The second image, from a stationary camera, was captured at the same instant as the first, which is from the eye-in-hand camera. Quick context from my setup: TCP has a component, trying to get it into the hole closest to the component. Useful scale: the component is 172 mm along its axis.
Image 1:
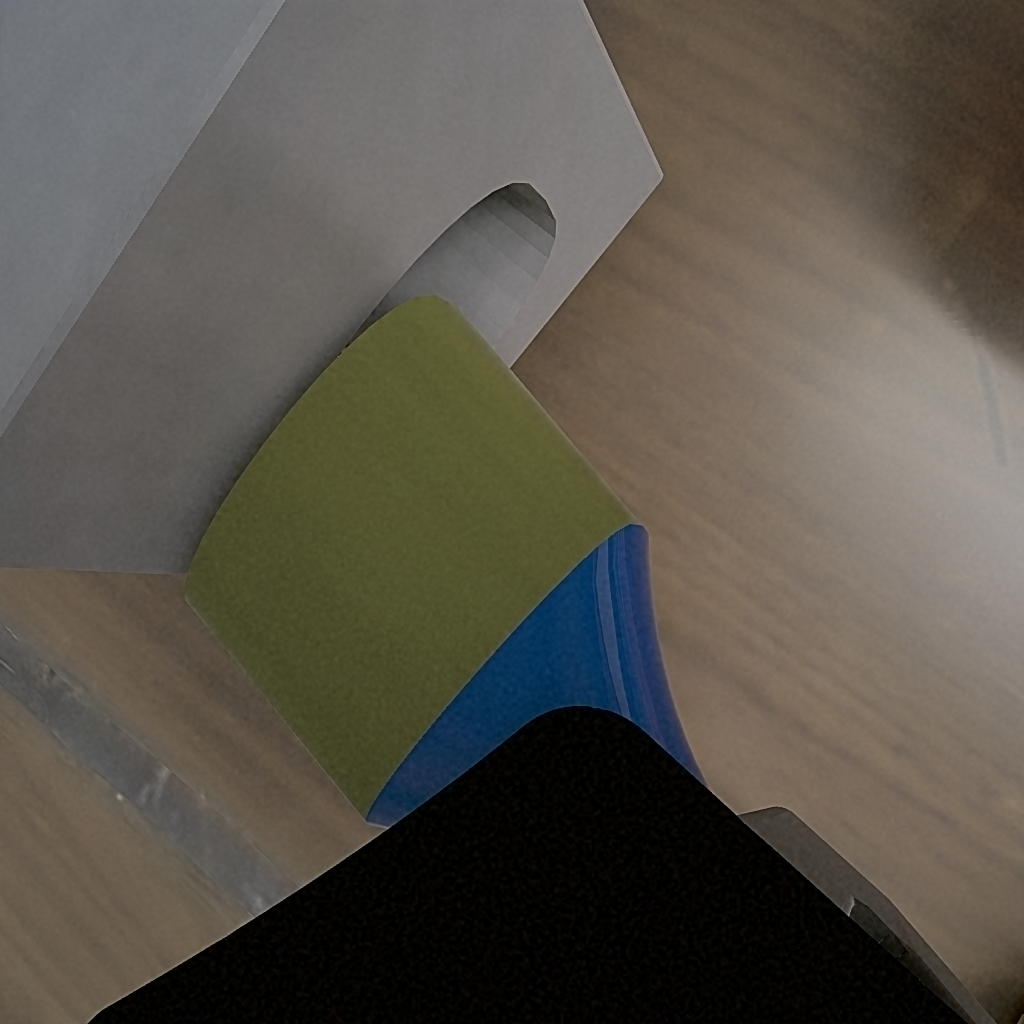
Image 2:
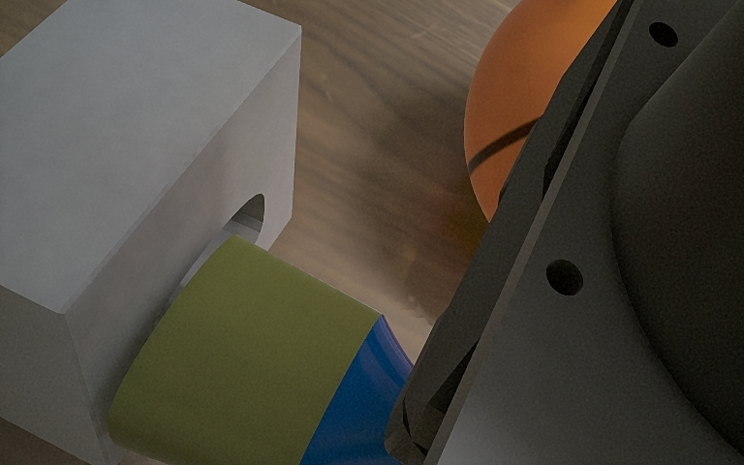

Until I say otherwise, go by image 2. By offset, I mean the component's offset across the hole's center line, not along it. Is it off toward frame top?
No
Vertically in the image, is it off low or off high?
Low
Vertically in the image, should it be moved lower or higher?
Higher
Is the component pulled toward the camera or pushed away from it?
pulled
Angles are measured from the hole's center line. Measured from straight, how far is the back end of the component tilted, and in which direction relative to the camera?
2°, toward the camera
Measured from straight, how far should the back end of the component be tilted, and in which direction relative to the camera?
2°, away from the camera
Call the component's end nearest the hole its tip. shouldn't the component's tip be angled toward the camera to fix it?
yes
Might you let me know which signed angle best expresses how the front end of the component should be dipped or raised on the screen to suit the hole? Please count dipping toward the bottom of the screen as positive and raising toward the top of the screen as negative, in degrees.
-2°
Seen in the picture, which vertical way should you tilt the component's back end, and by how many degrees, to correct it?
Down, 2°
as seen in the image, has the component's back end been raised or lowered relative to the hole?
it's been raised.
